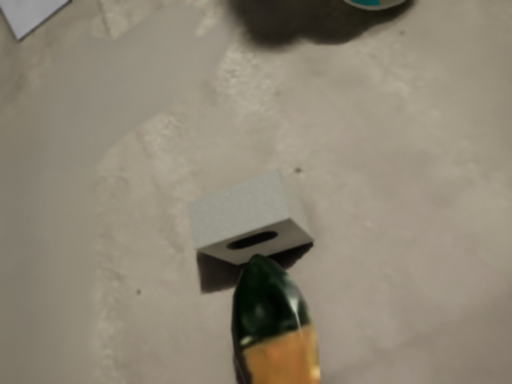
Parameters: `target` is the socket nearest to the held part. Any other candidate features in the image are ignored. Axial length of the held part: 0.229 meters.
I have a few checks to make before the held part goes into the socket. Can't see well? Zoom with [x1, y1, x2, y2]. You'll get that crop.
[180, 204, 360, 384]
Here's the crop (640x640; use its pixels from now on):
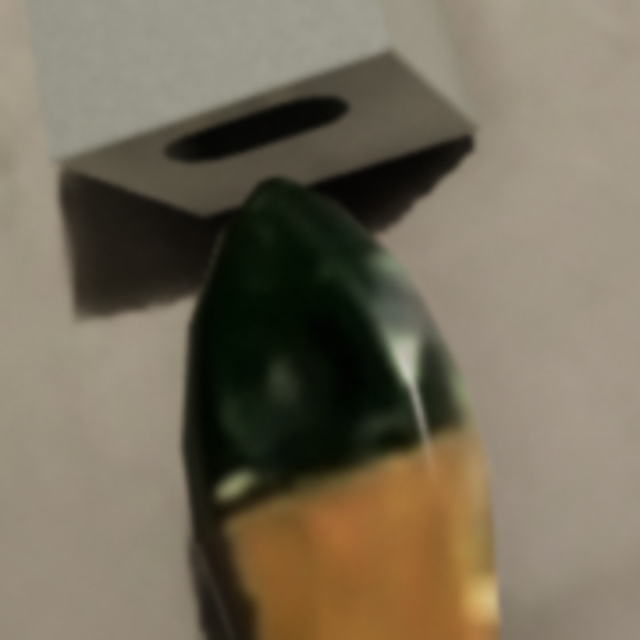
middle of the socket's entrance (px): (256, 130)
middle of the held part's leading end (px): (272, 181)
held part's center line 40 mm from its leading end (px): (339, 500)
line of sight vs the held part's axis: 75°
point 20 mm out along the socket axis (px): (288, 279)
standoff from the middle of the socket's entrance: 6.6 mm
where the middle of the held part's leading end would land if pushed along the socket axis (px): (262, 135)
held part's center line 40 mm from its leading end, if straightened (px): (342, 500)
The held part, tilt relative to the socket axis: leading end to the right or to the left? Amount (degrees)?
0°
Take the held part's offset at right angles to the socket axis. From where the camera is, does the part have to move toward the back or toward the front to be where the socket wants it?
front
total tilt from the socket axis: 1°
